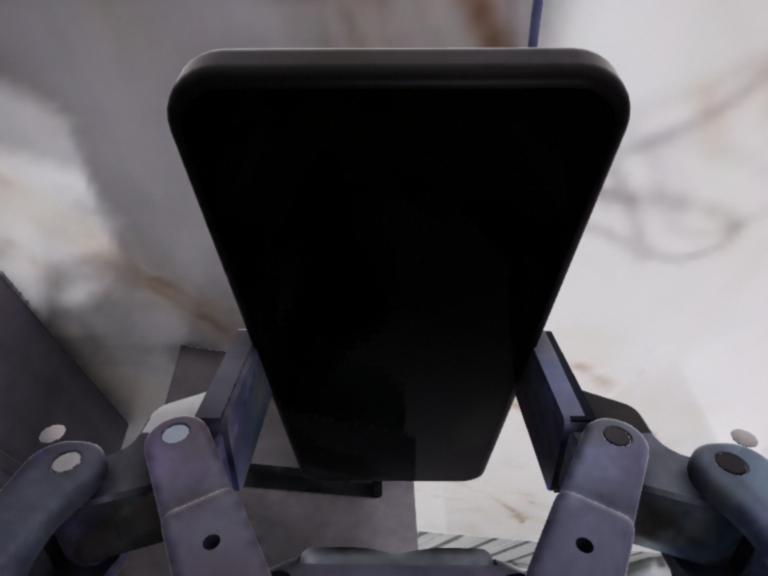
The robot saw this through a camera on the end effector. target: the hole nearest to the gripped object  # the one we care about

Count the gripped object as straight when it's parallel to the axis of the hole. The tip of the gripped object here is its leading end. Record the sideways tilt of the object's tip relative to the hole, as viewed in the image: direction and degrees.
Right, 20.4°

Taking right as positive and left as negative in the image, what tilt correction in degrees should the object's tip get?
-20.4°

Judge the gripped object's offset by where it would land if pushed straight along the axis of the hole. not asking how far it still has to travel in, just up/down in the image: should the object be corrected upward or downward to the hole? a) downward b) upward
b

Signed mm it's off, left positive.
-32.1 mm

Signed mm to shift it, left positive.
32.1 mm

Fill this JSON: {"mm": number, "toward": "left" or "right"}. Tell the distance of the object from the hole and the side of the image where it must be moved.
{"mm": 32.1, "toward": "left"}

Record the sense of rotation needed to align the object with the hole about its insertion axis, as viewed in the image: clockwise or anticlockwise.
anticlockwise

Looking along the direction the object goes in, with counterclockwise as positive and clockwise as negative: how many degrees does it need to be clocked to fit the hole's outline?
2.1°

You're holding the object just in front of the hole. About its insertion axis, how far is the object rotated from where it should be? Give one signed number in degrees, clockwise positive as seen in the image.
+2.1°
